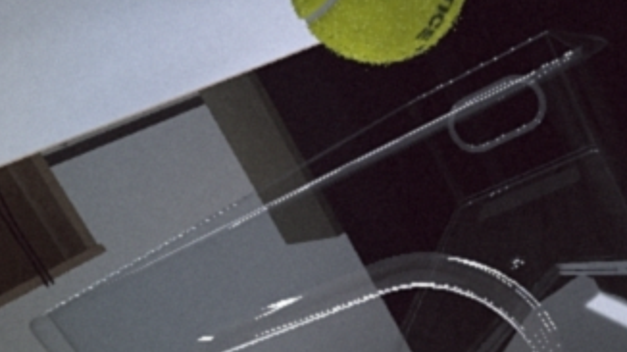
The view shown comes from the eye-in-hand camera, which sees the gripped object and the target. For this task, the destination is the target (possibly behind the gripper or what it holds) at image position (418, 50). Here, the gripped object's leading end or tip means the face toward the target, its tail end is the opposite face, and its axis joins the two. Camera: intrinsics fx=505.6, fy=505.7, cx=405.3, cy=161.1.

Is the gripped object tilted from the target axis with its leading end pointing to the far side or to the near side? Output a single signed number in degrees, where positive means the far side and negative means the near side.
0.4
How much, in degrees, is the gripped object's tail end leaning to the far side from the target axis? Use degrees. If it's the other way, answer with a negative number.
-0.4
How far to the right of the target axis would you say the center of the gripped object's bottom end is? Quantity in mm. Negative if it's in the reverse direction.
-3.3
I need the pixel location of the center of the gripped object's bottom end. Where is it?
x=431, y=95
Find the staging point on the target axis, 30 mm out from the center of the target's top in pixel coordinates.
x=455, y=123
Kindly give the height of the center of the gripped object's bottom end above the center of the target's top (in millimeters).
16.5 mm
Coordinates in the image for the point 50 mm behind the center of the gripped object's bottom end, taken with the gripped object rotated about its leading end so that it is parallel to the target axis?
x=492, y=215
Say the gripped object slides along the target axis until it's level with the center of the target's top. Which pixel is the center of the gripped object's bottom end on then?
x=409, y=54
